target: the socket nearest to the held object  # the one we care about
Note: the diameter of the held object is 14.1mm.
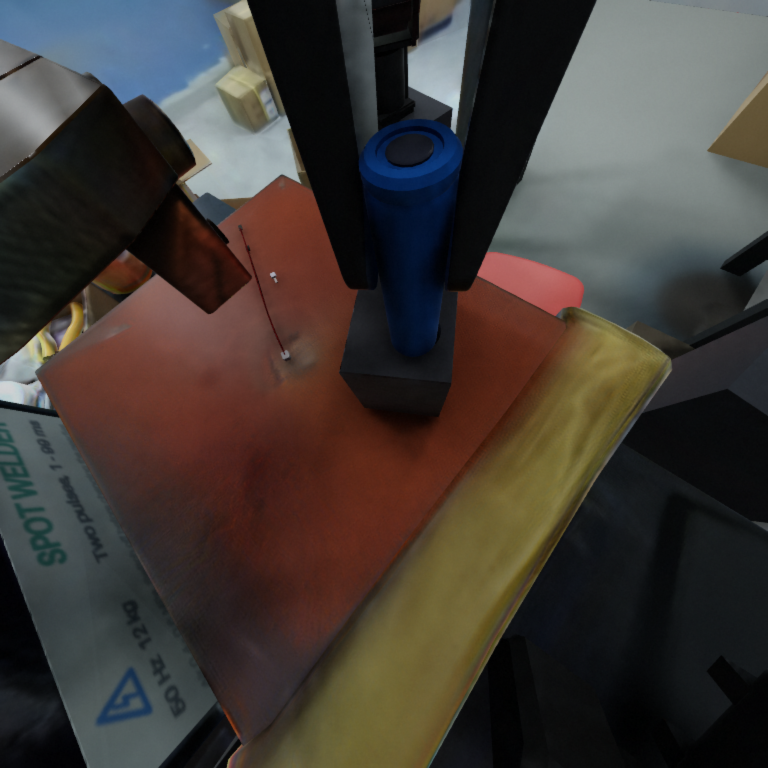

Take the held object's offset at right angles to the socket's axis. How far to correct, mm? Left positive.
-1 mm
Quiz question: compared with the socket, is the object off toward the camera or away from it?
Toward it
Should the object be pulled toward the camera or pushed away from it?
pushed
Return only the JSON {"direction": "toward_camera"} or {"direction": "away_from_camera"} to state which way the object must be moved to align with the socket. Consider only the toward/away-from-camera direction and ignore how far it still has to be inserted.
{"direction": "away_from_camera"}
